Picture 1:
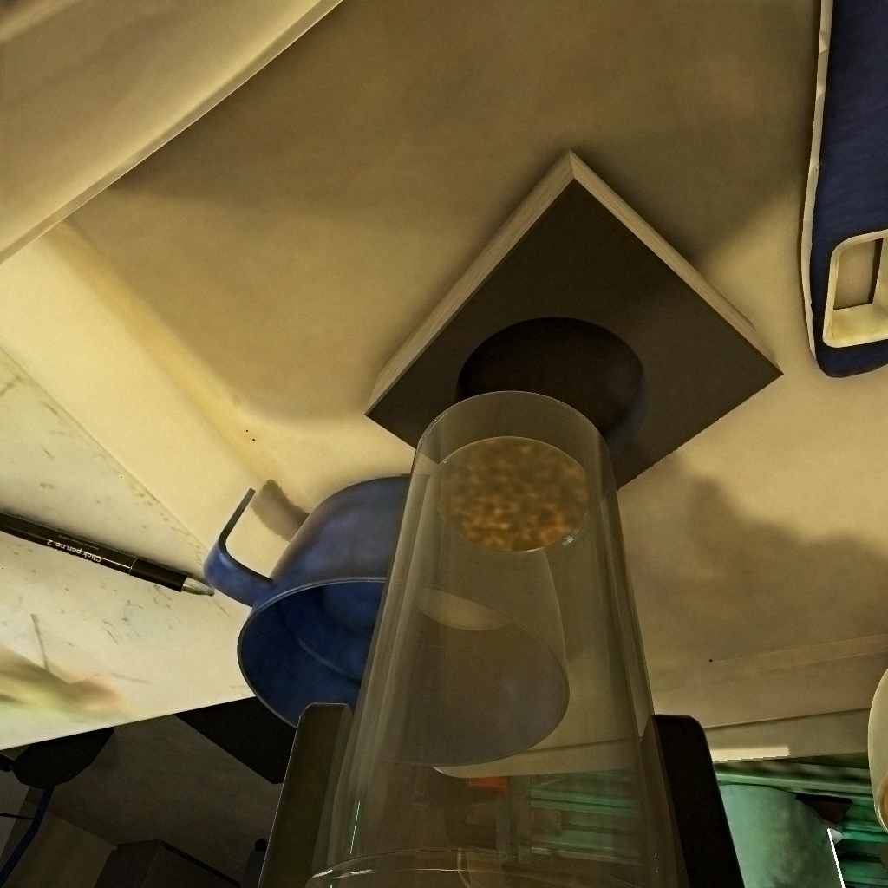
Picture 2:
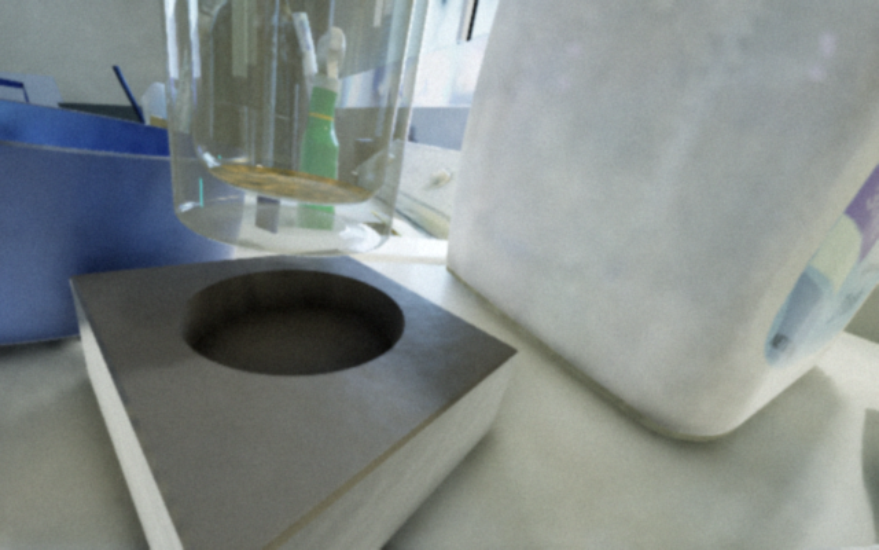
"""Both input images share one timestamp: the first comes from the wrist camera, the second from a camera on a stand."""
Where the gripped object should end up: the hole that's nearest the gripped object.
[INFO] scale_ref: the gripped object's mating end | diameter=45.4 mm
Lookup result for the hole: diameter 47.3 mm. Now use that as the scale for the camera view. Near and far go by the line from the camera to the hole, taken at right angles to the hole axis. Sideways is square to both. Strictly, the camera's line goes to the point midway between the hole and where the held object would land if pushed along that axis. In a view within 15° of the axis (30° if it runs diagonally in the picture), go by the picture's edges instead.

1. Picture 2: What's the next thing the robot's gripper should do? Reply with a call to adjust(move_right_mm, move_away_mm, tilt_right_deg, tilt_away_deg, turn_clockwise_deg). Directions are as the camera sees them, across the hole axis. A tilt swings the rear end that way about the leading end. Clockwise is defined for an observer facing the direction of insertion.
adjust(3.6, -10.5, 0, 0, 0)
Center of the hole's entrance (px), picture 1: (549, 404)
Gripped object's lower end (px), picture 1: (511, 468)
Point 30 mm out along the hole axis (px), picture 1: (552, 485)
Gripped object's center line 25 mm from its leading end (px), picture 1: (508, 547)
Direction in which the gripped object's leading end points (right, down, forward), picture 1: [0.11, -0.61, 0.78]
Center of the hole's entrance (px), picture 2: (306, 309)
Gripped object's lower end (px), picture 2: (296, 225)
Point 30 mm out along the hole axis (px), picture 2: (317, 180)
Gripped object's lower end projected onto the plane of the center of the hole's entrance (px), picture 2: (292, 288)
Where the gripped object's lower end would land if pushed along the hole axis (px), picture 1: (512, 425)
